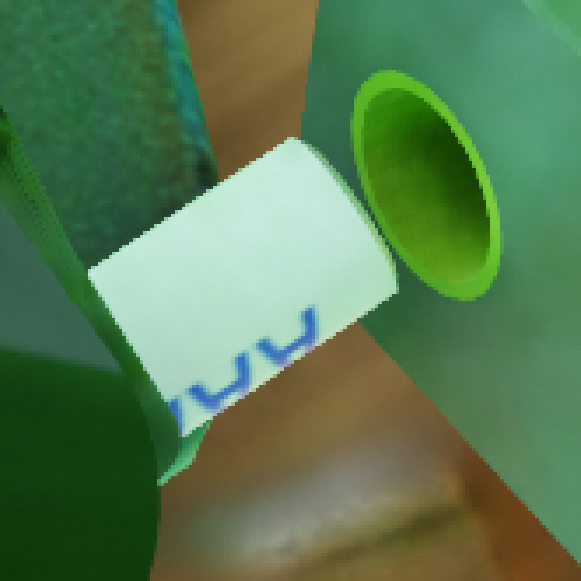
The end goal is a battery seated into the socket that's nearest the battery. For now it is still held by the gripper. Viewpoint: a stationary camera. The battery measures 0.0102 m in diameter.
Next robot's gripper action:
Swing the battery's tail end 9 deg up in the image and 19 deg towards the camera, pivoting on its leading end. Move the battery 0.0023 m towards the camera. Then guide it straight in.
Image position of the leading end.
[350, 210]
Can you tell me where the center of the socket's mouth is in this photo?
[424, 186]
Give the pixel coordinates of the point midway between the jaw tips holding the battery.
[28, 425]
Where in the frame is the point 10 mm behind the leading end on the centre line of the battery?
[198, 312]
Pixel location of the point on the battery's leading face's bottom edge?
[402, 288]
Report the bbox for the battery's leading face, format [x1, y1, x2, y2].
[297, 132, 404, 288]
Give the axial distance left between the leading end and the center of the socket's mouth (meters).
0.0036 m
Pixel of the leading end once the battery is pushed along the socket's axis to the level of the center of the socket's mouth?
[402, 187]
